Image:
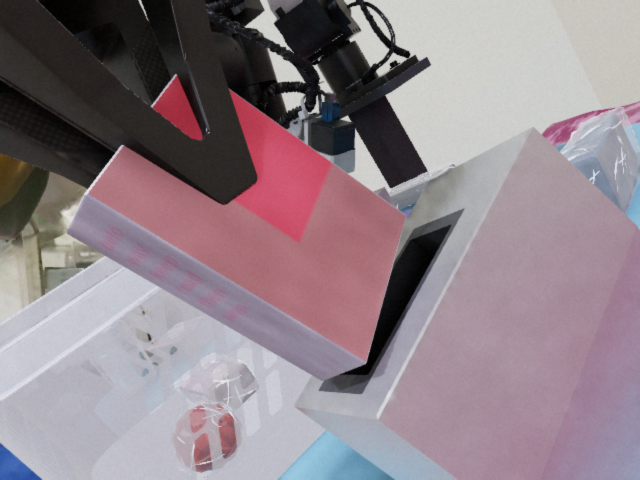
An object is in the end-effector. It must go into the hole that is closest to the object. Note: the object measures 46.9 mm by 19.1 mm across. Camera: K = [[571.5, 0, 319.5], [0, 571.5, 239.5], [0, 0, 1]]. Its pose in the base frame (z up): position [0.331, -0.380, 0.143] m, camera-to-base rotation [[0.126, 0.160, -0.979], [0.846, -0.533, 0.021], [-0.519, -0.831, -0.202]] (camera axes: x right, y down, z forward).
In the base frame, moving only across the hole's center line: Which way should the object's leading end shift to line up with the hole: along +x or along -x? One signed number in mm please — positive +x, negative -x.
-8
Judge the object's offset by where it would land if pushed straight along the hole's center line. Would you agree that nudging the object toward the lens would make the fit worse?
Yes
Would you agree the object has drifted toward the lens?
Yes
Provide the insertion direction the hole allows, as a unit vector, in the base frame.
[0.00, 0.32, -0.95]
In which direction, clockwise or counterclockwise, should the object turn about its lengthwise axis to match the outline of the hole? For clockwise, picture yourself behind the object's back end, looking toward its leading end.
clockwise
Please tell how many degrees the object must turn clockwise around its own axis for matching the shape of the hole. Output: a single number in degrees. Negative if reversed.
15
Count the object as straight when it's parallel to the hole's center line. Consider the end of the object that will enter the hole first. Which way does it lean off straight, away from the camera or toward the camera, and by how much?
Away from the camera, 5°
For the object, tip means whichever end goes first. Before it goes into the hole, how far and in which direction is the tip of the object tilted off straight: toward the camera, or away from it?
5° away from the camera
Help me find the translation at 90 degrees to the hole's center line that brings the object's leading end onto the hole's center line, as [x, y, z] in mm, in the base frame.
[-7.6, 2.8, 0.9]
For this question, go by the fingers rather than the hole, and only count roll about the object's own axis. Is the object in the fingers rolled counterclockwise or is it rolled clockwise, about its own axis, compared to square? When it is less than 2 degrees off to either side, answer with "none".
none
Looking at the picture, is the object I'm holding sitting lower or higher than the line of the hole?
lower
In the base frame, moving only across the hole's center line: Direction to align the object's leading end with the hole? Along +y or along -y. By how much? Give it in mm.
+y, 3 mm
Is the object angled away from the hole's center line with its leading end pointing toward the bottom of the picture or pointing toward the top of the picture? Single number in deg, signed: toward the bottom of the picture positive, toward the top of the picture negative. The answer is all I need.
-5
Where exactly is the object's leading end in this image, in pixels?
[366, 295]
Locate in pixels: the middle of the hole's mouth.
[391, 299]
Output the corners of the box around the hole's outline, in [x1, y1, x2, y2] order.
[331, 224, 452, 375]
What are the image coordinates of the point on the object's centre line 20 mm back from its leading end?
[305, 255]
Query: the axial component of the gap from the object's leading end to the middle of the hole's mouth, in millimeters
9 mm
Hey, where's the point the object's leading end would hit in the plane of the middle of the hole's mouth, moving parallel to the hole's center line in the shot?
[391, 315]
